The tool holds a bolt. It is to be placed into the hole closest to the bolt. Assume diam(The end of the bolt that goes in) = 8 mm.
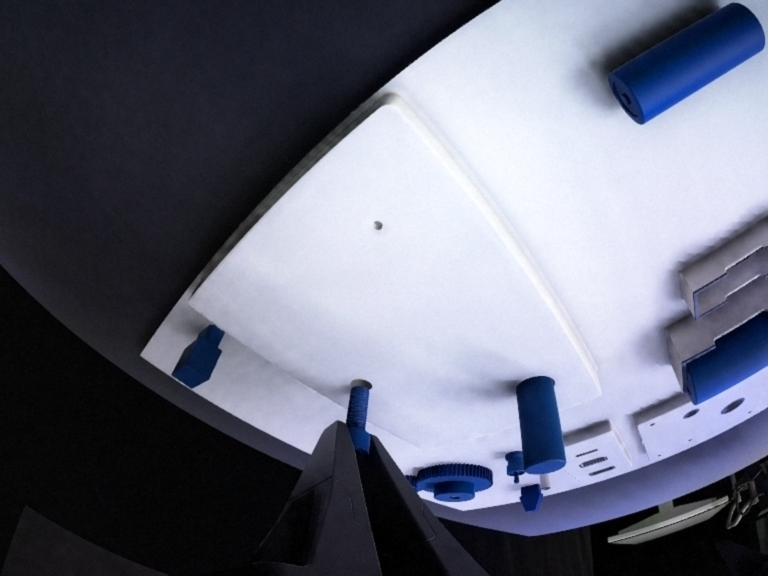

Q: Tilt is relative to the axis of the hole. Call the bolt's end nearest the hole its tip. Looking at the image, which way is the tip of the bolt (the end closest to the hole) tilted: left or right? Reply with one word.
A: left

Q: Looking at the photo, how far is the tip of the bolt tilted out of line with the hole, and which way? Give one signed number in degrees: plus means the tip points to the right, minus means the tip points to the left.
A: -2°

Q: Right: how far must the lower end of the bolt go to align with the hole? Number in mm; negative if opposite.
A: +0.1

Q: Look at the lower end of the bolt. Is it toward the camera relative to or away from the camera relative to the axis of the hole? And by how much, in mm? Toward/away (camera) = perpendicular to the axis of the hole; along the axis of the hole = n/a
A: away, 3.7 mm

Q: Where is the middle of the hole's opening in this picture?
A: (361, 385)

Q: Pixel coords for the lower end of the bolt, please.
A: (360, 390)

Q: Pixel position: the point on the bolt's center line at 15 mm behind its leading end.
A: (356, 422)

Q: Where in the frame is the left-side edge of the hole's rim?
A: (350, 383)

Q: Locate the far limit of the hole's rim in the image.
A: (360, 390)

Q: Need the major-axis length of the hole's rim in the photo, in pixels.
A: 21 px

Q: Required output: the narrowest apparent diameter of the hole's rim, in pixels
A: 11 px

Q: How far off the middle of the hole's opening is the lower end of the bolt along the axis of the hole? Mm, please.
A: 0.7 mm

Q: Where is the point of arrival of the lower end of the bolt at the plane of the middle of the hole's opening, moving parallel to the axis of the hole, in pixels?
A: (360, 389)

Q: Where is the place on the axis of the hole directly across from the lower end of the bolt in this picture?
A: (361, 386)
